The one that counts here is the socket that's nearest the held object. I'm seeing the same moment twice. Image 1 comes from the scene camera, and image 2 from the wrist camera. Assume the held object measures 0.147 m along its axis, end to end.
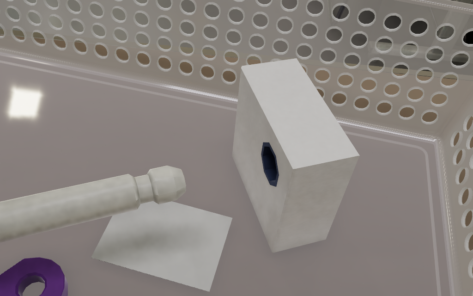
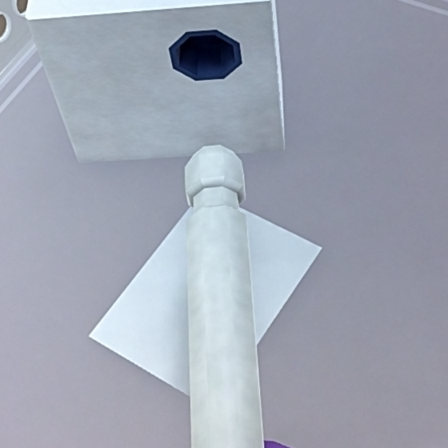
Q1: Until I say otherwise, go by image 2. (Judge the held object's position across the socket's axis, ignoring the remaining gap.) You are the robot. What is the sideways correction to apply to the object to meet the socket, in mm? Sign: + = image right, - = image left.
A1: -2 mm

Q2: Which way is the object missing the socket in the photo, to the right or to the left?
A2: It's missing it to the right.

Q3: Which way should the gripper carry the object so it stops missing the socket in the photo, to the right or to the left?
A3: It should carry it to the left.

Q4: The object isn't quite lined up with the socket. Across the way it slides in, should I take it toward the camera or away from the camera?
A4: away

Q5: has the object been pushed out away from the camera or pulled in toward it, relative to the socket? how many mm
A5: pulled in toward the camera, 5 mm

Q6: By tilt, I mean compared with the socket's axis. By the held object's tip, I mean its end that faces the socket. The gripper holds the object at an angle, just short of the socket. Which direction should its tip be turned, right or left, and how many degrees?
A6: Right, 3 degrees

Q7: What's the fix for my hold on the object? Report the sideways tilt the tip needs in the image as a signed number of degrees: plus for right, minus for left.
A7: 3°

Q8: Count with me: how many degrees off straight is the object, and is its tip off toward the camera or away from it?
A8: 2 degrees, away from the camera.

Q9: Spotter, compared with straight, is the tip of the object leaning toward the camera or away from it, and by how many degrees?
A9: Away from the camera, 2°
